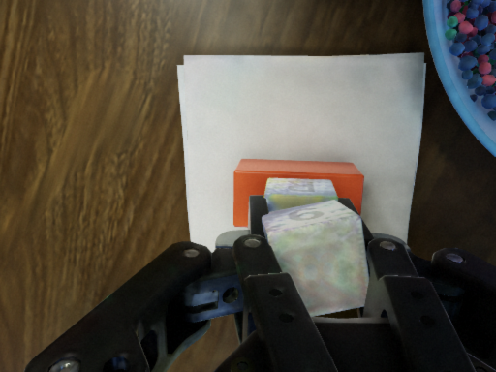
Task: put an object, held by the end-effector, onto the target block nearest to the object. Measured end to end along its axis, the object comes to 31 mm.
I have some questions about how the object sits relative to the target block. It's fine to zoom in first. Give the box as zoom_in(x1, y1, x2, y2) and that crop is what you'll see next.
zoom_in(230, 160, 410, 340)
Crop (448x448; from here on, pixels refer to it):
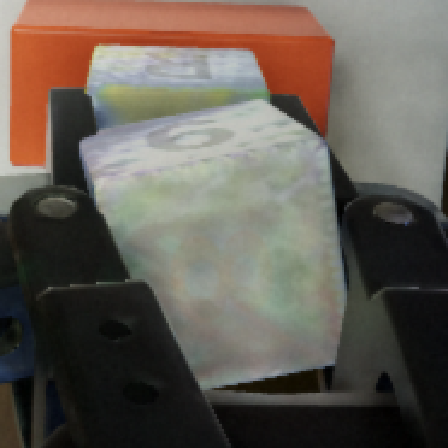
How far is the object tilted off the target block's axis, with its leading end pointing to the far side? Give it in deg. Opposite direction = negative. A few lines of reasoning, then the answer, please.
Leading end at (183, 207)
30 mm back along its center line: (227, 275)
If it were straight, that would be at (193, 299)
The difference has a component of 19.5 px to the near side
At about 7.34 px/mm, that's 19.5 / 7.34 = 2.7 mm
Its tail end leans asin(2.7 / 30) = 5° that way, so its leading end points to the far side
Final answer: 5
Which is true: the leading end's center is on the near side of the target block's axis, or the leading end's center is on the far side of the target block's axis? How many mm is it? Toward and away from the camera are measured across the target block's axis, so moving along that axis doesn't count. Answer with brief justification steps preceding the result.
Leading end at (183, 207), target block at (174, 175)
Gap along the axis ≈ 9.2 mm
Pushed straight on, it lands at (181, 185)
Its miss has a component of 10.5 px to the far side
Scale that way ≈ 5.8 px/mm
Offset = 10.5 / 5.8 = 1.8 mm
Final answer: far side, 1.8 mm
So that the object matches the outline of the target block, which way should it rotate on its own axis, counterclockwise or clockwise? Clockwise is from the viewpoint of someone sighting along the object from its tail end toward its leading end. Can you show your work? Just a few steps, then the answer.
Across its leading end, its midline runs from (89, 224) to (277, 190)
Matched to the target block, that would run from (88, 207) to (278, 207)
So it's rolled about 10° counterclockwise
Final answer: clockwise
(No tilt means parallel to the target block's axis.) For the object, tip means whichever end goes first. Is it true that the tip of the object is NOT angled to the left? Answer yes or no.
no
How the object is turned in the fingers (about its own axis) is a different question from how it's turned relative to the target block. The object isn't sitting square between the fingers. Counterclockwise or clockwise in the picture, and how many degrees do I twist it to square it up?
Clockwise, 11°
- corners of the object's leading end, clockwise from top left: (73, 130), (264, 96), (290, 281), (104, 315)
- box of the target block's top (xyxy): [81, 85, 272, 263]
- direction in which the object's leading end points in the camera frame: [-0.04, -0.14, 0.99]
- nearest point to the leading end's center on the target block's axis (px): (176, 196)
